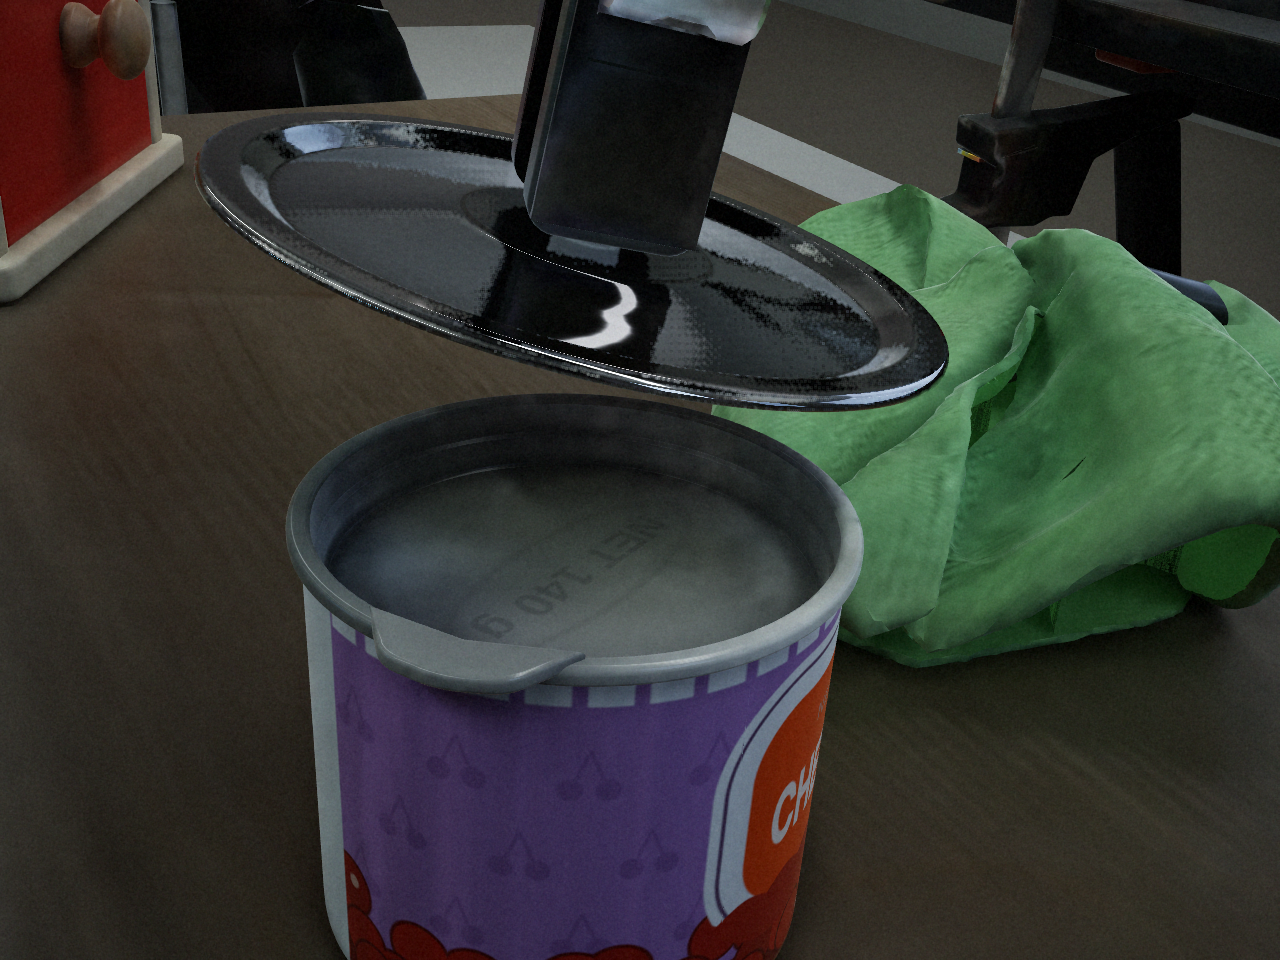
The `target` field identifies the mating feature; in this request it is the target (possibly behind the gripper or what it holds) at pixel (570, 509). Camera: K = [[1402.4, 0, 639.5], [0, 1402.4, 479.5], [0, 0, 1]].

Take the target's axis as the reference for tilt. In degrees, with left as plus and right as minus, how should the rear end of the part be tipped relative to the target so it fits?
+12°

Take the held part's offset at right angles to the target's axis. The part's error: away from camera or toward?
Away from the camera.

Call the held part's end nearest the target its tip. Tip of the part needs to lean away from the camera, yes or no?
Yes

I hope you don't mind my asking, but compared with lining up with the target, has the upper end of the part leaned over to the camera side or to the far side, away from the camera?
Far side

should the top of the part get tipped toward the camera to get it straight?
yes
